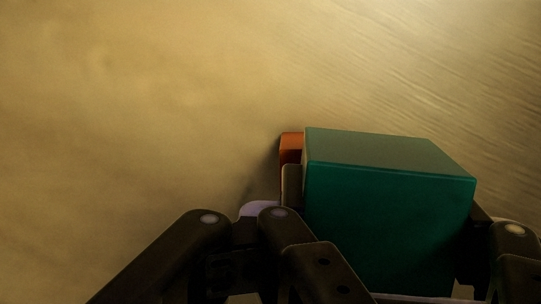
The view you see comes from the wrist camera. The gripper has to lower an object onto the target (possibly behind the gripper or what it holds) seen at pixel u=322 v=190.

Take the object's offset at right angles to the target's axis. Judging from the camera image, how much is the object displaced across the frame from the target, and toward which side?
14.6 mm toward the right
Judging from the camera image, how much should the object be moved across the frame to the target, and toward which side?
14.6 mm toward the left
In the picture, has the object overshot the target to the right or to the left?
It has overshot to the right.
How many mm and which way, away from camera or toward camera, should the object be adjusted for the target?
1.1 mm away from the camera.
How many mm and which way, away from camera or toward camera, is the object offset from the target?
1.1 mm toward the camera.
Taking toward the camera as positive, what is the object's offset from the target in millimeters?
1.1 mm
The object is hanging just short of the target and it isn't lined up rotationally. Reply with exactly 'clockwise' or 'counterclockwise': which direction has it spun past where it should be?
clockwise
